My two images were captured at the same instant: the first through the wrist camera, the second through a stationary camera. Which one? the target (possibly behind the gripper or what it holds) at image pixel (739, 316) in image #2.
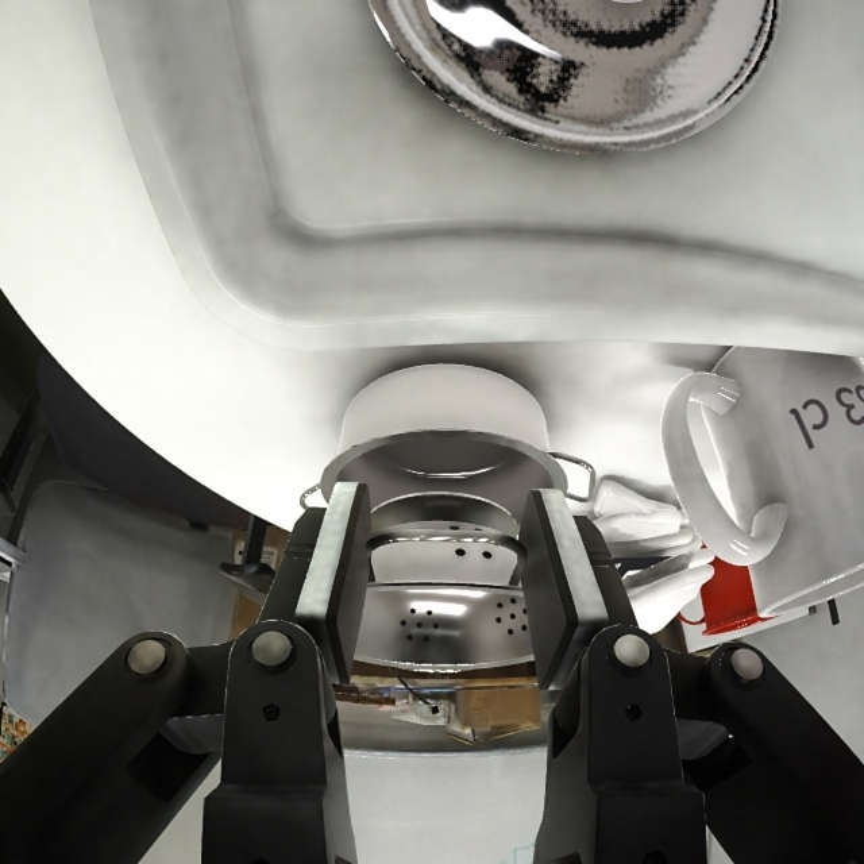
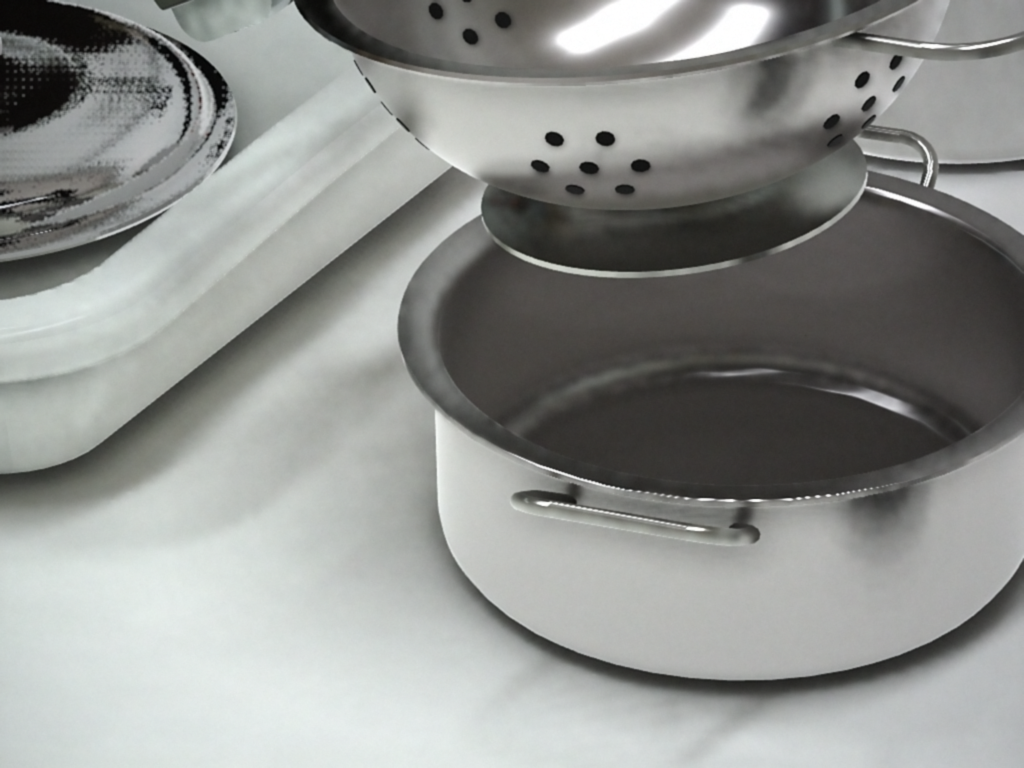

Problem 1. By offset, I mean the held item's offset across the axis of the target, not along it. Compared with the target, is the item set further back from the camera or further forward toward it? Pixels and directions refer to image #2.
Further back
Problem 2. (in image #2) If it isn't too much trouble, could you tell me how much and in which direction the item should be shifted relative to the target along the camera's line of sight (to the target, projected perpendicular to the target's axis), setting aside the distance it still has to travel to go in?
4.2 mm toward the camera
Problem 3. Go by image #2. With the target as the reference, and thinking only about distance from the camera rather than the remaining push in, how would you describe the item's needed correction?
Closer to the camera
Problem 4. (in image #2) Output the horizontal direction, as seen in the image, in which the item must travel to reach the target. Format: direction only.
right
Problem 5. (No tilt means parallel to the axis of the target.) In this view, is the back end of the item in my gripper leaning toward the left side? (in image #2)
Yes
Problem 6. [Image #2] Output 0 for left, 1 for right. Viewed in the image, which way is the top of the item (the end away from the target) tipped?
0
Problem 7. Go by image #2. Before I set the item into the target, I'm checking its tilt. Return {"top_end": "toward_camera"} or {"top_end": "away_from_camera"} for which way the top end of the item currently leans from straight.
{"top_end": "away_from_camera"}
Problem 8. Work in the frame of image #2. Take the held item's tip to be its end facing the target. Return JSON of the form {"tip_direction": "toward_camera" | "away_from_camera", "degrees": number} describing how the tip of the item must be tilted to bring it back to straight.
{"tip_direction": "away_from_camera", "degrees": 3.4}
